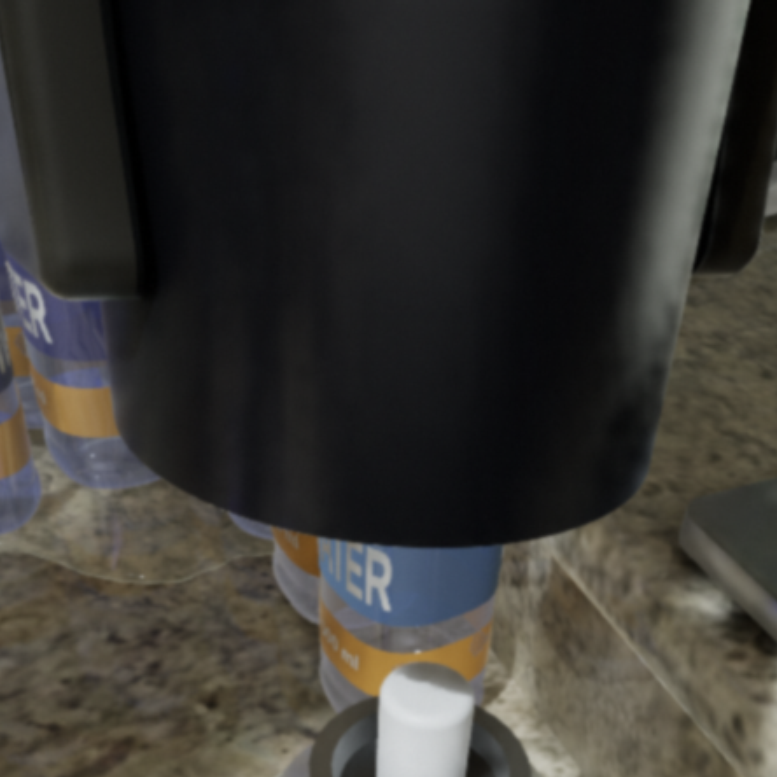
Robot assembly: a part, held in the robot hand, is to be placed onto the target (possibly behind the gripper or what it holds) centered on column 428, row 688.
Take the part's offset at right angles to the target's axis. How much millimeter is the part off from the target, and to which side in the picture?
6.0 mm to the left
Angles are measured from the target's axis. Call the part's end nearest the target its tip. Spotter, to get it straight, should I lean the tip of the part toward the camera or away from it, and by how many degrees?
Away from the camera, 7°
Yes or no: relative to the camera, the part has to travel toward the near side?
No
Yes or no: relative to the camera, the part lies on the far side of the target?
No
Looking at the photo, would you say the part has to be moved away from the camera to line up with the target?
Yes
